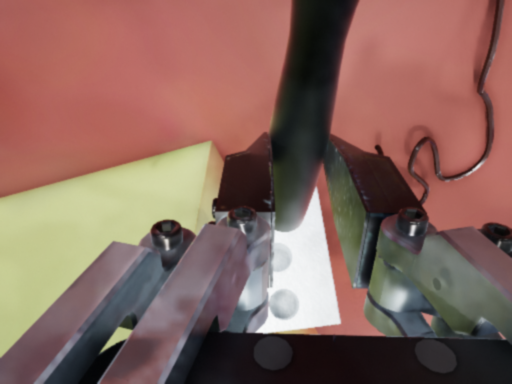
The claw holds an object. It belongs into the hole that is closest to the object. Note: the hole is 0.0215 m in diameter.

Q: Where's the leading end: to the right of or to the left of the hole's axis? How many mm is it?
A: right, 2.0 mm

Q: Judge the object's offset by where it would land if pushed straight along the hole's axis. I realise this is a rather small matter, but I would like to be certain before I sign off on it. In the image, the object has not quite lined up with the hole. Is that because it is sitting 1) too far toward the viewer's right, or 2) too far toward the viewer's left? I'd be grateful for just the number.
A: 1

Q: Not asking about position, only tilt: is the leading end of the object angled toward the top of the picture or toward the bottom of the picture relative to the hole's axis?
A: down

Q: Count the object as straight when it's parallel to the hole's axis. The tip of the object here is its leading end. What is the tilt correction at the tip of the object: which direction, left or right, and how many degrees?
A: Right, 2.3°

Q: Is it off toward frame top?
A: Yes

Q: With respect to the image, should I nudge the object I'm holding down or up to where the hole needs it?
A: down

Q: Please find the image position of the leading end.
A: (283, 213)

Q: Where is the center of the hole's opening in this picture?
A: (277, 257)

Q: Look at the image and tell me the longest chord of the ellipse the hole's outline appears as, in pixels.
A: 30 px

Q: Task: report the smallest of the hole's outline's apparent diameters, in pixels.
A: 29 px

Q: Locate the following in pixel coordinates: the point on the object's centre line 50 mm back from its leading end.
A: (292, 163)

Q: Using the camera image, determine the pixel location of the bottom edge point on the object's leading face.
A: (284, 233)

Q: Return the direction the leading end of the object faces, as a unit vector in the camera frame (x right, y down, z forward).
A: [0.00, 0.41, 0.91]

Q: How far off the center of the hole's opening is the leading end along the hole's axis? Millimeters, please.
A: Can't tell exactly from nearly end-on: about 84 to 114 mm. A look from the side would help.

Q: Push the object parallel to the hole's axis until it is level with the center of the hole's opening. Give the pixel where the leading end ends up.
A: (280, 246)
